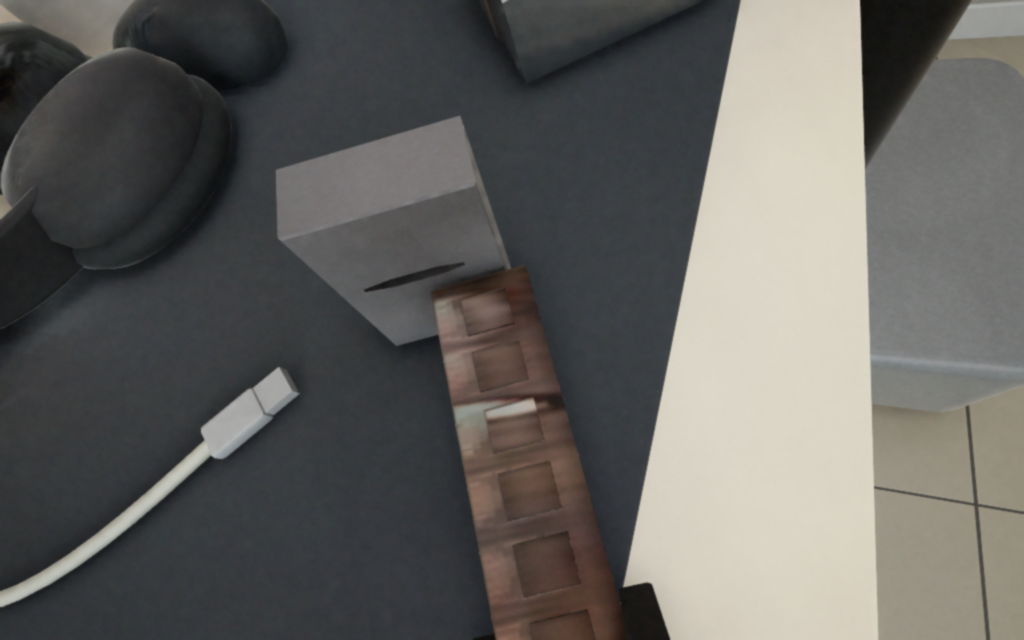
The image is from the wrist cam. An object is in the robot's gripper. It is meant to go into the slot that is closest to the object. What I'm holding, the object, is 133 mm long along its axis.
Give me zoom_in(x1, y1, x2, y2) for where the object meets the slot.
zoom_in(160, 90, 710, 640)
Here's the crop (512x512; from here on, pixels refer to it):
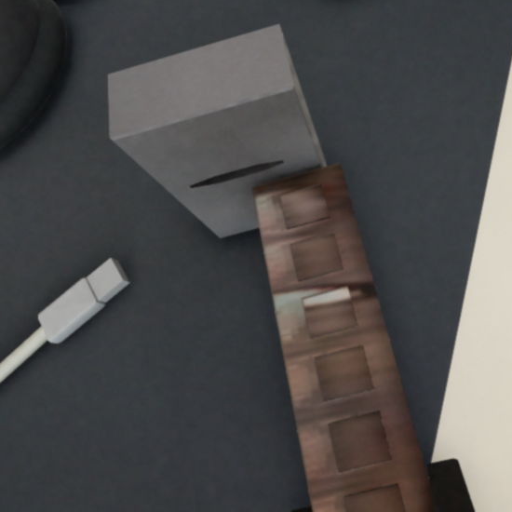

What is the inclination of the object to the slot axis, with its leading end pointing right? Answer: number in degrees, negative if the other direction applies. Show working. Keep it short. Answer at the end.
Leading end at [296, 175]
50 mm back along its center line: [334, 340]
If it were straight, that would be at [331, 340]
The difference has a component of 2.8 px right
At about 3.83 px/mm, that's 2.8 / 3.83 = 0.7 mm
Its rear end leans asin(0.7 / 50) = 1° that way, so its leading end points left
So: -1

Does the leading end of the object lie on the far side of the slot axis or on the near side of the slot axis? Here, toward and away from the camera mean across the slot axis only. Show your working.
Leading end at [296, 175], slot at [236, 174]
Gap along the axis ≈ 1.7 mm
Pushed straight in, it lands at [295, 170]
Its miss has a component of 6.6 px to the far side
Scale that way ≈ 1.71 px/mm
Offset = 6.6 / 1.71 = 3.9 mm
So: far side

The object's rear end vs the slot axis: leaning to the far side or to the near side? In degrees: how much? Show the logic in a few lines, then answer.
If it were straight, the object would be seen about 61° from end-on
It's seen about 62° from end-on
Its rear end leans 62 - 61 = 1° to the far side, so its leading end points to the near side
So: far side, 1 deg

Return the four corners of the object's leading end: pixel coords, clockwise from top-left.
[251, 187], [340, 162], [340, 164], [252, 189]

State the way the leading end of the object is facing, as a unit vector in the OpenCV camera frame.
[-0.23, -0.89, 0.39]

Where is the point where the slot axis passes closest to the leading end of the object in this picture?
[237, 179]
